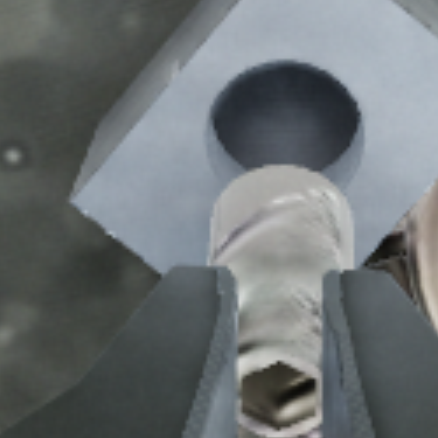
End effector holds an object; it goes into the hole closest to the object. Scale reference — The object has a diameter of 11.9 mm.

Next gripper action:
Swing the object's rear end 16° toward the top of the picture, pivoting on its leading end. Move the object 3.0 mm toward the top of the picture. Then slide it straight in.
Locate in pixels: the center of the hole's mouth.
(284, 138)
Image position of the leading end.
(281, 222)
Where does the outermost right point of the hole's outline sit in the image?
(365, 140)
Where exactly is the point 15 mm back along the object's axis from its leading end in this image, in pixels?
(280, 322)
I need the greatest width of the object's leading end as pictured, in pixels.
141
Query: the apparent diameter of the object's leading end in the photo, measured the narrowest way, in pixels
119
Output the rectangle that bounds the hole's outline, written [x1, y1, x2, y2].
[204, 59, 365, 215]
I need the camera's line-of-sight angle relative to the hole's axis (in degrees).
14
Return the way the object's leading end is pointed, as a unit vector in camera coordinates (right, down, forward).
[0.10, -0.51, 0.85]
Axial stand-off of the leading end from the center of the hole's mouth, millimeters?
Unclear from nearly end-on: probably 0 to 21 mm. A side view would help.
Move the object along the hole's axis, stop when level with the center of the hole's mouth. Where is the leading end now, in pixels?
(283, 169)
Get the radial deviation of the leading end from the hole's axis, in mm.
3.0
